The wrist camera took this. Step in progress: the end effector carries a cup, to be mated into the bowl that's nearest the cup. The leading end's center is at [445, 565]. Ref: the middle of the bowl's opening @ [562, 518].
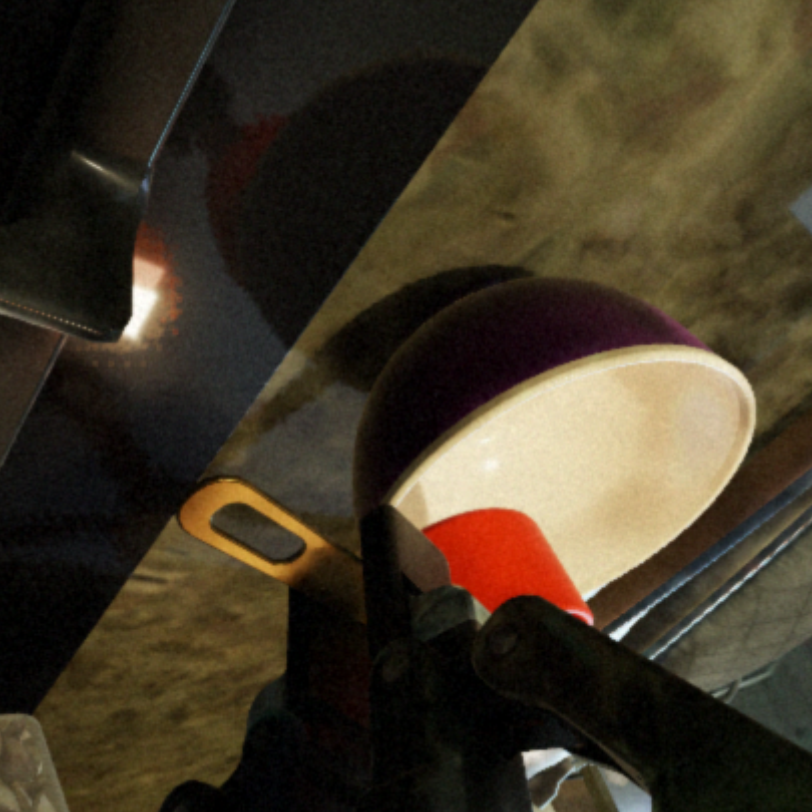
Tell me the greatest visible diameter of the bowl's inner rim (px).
417
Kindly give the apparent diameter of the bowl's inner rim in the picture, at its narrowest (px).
196
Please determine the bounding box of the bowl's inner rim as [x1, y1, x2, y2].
[374, 363, 749, 627]
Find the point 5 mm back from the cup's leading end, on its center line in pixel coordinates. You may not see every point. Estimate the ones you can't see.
[453, 580]
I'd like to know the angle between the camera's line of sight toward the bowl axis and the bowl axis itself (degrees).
62
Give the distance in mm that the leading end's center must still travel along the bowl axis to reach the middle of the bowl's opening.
3.7 mm
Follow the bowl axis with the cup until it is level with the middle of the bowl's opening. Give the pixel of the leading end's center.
[440, 554]
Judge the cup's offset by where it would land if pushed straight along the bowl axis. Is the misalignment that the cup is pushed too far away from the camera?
No
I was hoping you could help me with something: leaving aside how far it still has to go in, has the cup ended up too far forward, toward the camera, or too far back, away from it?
forward
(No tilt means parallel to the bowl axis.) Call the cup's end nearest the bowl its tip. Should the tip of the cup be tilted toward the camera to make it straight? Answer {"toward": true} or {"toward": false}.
{"toward": false}
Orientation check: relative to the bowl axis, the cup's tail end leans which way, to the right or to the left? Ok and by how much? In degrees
2 degrees right
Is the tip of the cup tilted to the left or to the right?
The tip is tilted to the left.
